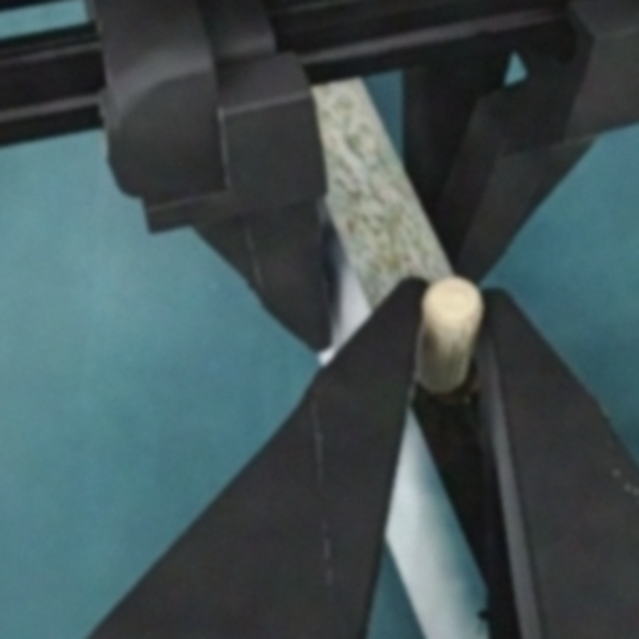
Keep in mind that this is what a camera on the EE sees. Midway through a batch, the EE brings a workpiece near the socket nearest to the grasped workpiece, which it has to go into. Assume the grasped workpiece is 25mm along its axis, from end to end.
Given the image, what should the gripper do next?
Tilt the workpiece's rear end 7.0° away from the camera, pivoting on its lower end. Move the workpiece 2.4 mm right. Then push it straight in.
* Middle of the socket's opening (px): (453, 381)
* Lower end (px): (438, 374)
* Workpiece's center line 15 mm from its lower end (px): (447, 329)
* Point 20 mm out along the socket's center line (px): (467, 307)
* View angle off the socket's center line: 32.3°
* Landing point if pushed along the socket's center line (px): (437, 379)
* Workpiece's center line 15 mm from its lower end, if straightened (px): (447, 318)
